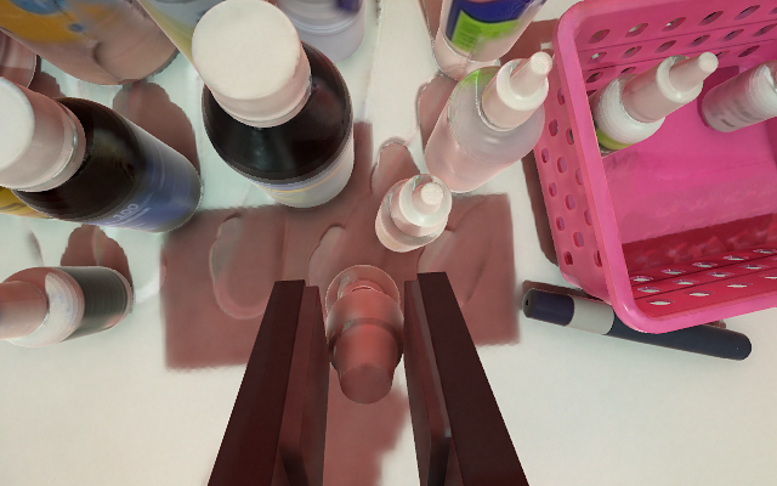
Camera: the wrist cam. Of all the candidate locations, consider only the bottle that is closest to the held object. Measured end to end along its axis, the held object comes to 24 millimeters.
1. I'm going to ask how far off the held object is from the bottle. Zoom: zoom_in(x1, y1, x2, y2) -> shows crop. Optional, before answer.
zoom_in(290, 250, 460, 420)
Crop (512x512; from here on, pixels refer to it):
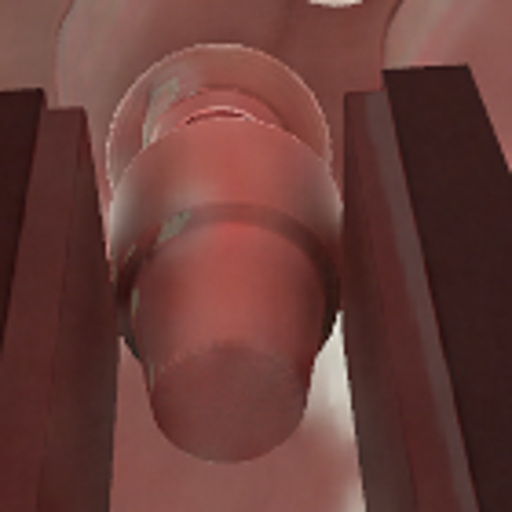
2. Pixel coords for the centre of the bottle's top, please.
[220, 172]
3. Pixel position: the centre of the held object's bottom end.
[226, 220]
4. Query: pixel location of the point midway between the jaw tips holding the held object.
[223, 221]
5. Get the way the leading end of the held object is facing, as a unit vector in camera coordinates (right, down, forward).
[-0.07, -0.31, 0.95]
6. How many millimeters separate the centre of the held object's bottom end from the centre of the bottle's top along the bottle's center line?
Can't tell exactly from nearly end-on: about 25 to 40 mm. A side view would settle it.
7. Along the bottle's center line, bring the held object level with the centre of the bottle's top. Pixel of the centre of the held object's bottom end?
[223, 175]
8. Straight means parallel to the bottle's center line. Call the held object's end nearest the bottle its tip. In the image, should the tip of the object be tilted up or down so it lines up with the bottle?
down
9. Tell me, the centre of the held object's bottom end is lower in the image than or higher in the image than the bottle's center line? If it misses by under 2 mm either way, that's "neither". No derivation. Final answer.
neither
